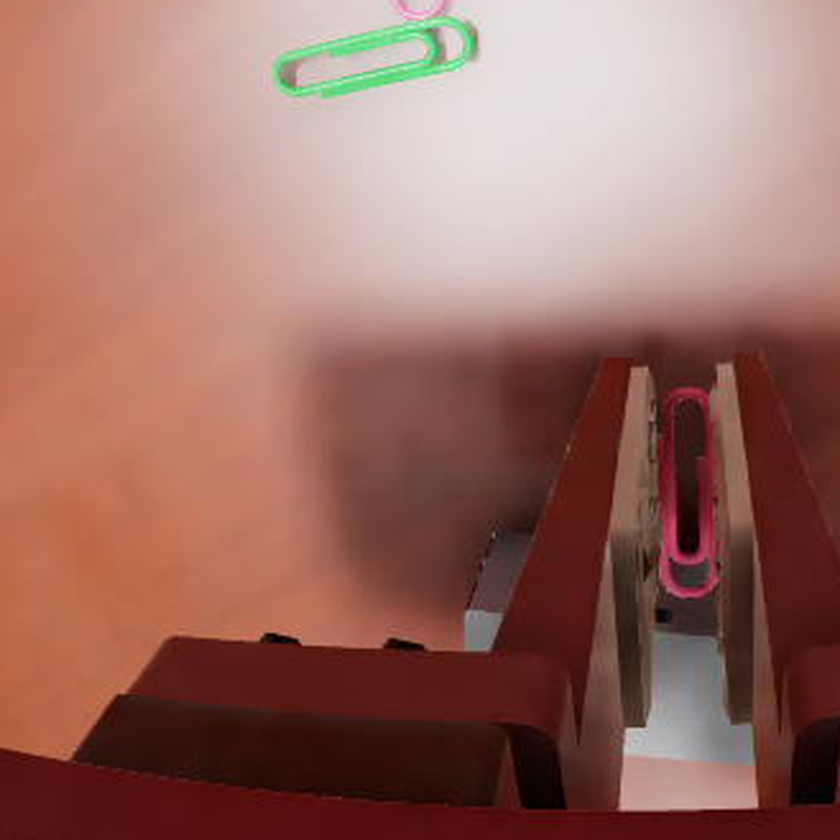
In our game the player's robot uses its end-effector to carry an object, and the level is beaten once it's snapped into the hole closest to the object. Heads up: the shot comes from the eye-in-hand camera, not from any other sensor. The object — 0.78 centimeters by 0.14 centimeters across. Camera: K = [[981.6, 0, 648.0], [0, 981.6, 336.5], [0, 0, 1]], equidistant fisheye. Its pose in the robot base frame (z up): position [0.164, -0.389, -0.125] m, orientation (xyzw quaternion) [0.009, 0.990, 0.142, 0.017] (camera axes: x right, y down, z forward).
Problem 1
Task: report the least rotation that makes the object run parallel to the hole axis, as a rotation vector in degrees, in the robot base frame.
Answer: [-6, 1, -9]

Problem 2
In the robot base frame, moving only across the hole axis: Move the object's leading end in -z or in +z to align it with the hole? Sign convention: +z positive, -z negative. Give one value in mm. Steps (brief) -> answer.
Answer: Move right ≈ -7.1 mm, along [-0.99, 0.13, 0.05]
Move away from the camera ≈ -0.1 mm, along [-0.05, 0.01, -1.00]
z: -7.1 × 0.05 + -0.1 × -1.0 = -0.3 mm
=> -0.3

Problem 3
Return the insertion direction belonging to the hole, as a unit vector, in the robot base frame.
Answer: [0.13, 0.99, 0.00]

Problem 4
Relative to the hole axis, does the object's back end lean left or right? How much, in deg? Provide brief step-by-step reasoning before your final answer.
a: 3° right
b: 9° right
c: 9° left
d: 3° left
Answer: Leading end at [690, 598]
20 mm back along its center line: [685, 452]
If it were straight, that would be at [710, 458]
The difference has a component of 25.1 px left
At about 8.2 px/mm, that's 25.1 / 8.2 = 3.1 mm
Its back end leans asin(3.1 / 20) = 9° that way, so its leading end points right
=> c

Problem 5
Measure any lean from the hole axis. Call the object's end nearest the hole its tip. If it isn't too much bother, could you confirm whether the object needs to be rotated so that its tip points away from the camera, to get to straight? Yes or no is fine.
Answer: Yes

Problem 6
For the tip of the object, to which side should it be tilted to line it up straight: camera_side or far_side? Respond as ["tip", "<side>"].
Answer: ["tip", "far_side"]

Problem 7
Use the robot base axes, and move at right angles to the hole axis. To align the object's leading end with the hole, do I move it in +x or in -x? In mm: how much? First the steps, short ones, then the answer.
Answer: Move right ≈ -7.1 mm, along [-0.99, 0.13, 0.05]
Move away from the camera ≈ -0.1 mm, along [-0.05, 0.01, -1.00]
x: -7.1 × -0.99 + -0.1 × -0.05 = 7.0 mm
=> +x, 7.0 mm

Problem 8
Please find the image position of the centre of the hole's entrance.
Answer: [633, 612]

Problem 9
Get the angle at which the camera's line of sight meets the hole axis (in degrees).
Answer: 57°

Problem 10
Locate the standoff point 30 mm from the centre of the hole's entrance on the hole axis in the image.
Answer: [658, 399]

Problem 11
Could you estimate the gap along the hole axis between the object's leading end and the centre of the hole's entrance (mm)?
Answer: 3.2 mm

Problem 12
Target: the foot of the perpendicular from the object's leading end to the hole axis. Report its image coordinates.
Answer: [635, 591]

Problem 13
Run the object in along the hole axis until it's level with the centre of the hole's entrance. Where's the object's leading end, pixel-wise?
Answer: [687, 619]
